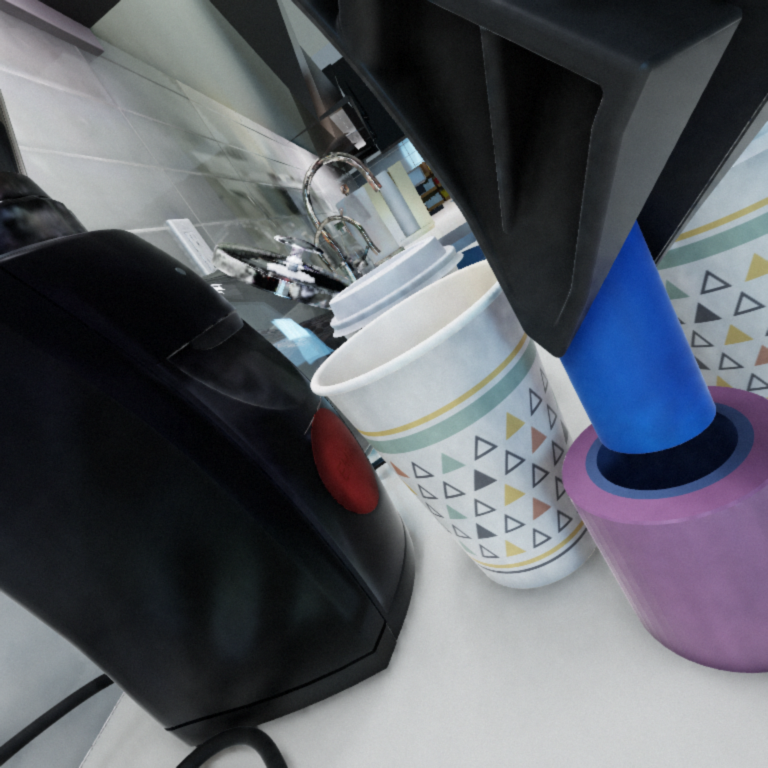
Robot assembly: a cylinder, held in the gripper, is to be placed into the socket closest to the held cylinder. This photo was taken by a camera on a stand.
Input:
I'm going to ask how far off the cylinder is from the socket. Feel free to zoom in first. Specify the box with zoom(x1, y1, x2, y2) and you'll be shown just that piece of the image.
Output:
zoom(488, 190, 768, 470)
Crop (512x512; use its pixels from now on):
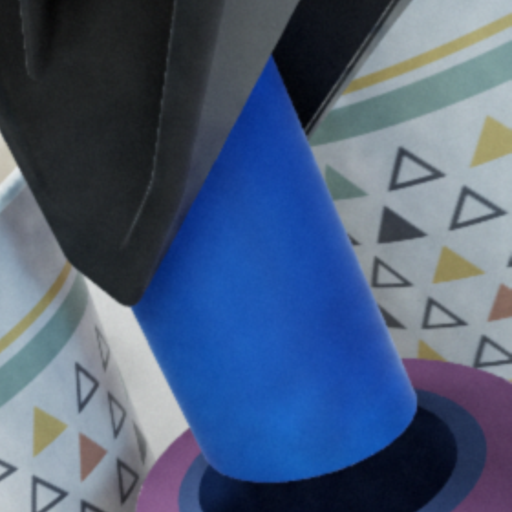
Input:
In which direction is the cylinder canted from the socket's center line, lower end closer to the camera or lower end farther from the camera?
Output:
Closer
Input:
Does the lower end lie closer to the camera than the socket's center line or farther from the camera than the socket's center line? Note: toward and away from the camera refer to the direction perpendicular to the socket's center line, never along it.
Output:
Farther
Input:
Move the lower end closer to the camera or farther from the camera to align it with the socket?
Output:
Closer
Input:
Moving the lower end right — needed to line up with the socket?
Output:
No
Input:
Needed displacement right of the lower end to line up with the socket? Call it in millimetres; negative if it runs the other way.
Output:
-0.9
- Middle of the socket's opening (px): (317, 468)
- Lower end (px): (304, 425)
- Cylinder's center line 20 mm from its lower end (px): (254, 314)
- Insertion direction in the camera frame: [0.53, 0.80, 0.27]
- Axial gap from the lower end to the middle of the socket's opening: 7.1 mm
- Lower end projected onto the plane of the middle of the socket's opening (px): (321, 461)
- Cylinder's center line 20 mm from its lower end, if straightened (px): (253, 319)
